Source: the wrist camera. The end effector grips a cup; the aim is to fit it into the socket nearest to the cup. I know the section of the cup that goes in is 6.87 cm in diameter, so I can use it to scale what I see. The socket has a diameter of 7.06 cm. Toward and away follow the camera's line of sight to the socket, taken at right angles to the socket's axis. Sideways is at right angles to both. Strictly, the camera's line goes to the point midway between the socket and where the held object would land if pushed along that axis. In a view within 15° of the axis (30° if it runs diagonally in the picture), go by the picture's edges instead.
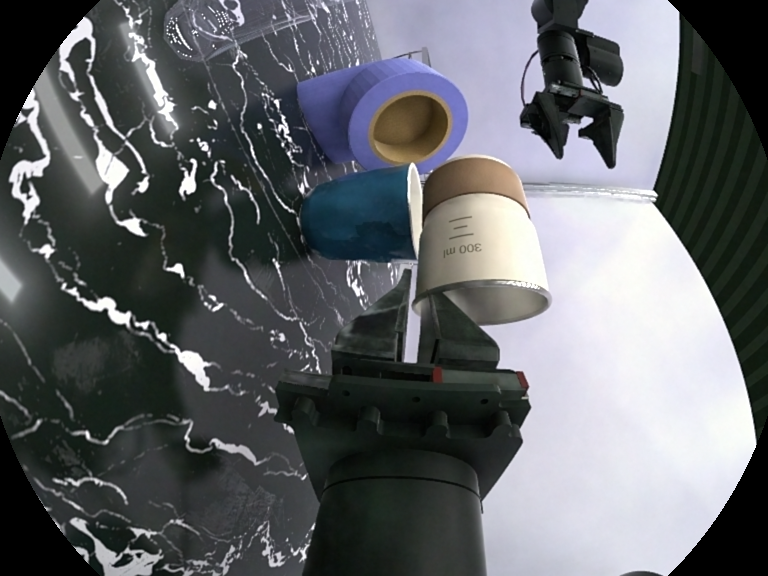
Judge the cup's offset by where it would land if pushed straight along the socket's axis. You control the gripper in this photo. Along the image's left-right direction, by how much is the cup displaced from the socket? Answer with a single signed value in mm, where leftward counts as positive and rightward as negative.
-9.9 mm
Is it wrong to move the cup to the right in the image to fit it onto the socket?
Yes
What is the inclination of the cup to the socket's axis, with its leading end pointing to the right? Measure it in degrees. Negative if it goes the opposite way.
+22
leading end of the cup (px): (471, 187)
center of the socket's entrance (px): (412, 130)
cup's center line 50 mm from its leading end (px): (478, 251)
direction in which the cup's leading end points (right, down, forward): [0.07, -0.94, 0.34]
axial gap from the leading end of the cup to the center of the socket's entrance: 89.0 mm
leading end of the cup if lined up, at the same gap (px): (458, 193)
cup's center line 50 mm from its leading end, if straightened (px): (509, 243)
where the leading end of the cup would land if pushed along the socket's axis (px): (422, 125)
